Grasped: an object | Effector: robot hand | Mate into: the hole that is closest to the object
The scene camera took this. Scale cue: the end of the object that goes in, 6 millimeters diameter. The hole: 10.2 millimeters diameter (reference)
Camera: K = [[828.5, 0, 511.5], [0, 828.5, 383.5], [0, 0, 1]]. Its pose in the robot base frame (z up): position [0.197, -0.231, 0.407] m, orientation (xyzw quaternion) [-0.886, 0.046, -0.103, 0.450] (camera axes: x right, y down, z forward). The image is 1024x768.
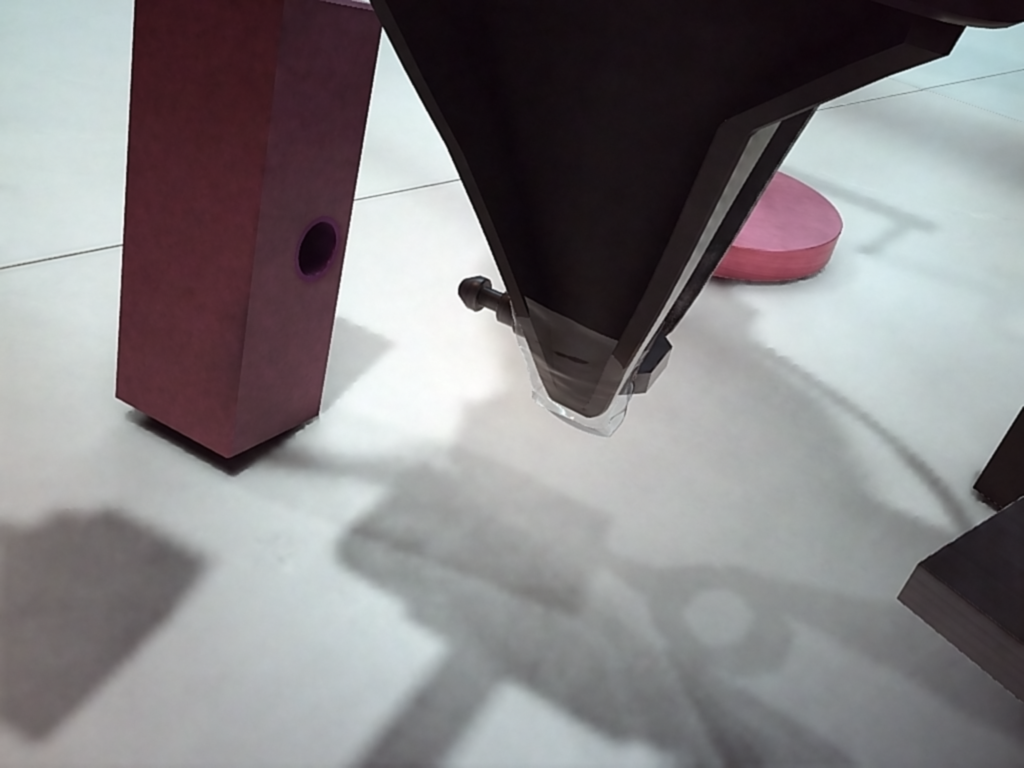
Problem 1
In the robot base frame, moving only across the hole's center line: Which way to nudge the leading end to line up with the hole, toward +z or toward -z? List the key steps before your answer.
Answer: Move toward the bottom of the picture ≈ 3.5 mm, along [-0.34, -0.42, -0.84]
Move away from the viewer ≈ -2.5 mm, along [0.53, 0.65, -0.54]
z: 3.5 × -0.84 + -2.5 × -0.54 = -1.6 mm
=> -z
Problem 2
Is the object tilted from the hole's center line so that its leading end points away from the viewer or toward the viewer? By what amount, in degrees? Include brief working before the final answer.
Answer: If it were straight, the object would be seen about 65° from end-on
It's seen about 65° from end-on
Its rear end leans 65 - 65 = 0°
=> 0°
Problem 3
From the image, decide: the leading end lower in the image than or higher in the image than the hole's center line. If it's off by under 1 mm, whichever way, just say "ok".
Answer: higher
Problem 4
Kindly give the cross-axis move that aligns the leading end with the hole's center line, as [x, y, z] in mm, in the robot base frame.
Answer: [-2.5, -3.1, -1.6]
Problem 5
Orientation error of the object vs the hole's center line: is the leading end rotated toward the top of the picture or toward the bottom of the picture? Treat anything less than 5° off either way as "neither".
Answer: neither
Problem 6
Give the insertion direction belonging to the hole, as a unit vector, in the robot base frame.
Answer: [-0.78, 0.63, 0.00]
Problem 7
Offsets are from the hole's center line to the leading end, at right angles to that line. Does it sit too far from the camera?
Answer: Yes.
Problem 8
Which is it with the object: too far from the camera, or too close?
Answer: Too far from the camera, 2.5 mm.
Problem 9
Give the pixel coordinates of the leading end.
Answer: (461, 286)
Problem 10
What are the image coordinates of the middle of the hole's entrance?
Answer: (317, 249)
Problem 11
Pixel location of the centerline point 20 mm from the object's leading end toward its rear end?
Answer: (565, 330)
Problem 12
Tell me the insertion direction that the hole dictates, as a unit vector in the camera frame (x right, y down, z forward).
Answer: [-0.87, -0.38, 0.32]
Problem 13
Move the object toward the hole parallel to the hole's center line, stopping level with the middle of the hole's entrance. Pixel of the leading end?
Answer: (332, 234)
